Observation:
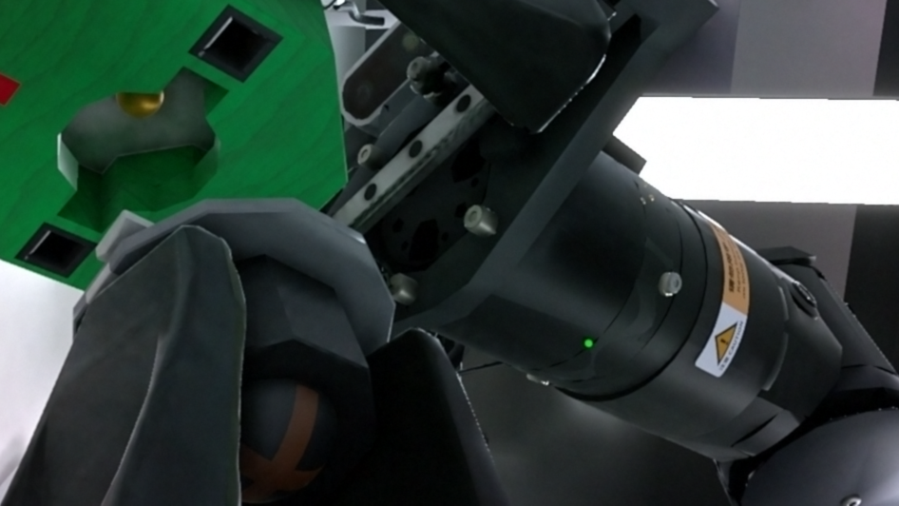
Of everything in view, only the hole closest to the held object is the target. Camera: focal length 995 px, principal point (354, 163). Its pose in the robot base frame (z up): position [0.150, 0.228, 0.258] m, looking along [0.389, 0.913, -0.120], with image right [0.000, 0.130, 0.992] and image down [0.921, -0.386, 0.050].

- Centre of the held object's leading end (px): (219, 276)
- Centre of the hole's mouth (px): (141, 154)
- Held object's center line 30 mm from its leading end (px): (260, 425)
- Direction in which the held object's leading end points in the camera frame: [-0.27, -0.47, 0.84]
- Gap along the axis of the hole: 30.1 mm
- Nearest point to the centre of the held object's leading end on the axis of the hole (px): (141, 297)
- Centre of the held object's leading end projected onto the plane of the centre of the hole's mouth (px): (208, 135)

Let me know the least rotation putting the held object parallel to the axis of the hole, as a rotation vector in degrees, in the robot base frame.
[6, 6, 12]

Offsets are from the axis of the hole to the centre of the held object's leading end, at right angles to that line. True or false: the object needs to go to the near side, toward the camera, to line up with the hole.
False

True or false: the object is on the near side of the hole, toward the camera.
True

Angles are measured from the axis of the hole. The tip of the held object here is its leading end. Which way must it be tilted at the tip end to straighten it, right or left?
right

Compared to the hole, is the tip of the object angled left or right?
Left.

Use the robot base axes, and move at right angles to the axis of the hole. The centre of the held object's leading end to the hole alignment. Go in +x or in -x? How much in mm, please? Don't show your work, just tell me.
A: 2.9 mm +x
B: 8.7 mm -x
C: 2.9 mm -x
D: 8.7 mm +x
A

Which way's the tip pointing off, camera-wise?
Away from the camera.

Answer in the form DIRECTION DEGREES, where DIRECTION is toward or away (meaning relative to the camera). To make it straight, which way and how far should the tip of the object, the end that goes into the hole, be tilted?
toward 14

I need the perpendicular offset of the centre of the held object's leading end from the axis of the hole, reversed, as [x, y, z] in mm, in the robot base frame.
[2.9, -2.2, -10.7]

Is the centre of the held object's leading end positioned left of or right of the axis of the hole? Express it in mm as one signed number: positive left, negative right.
-10.8

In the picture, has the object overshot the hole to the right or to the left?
It has overshot to the right.
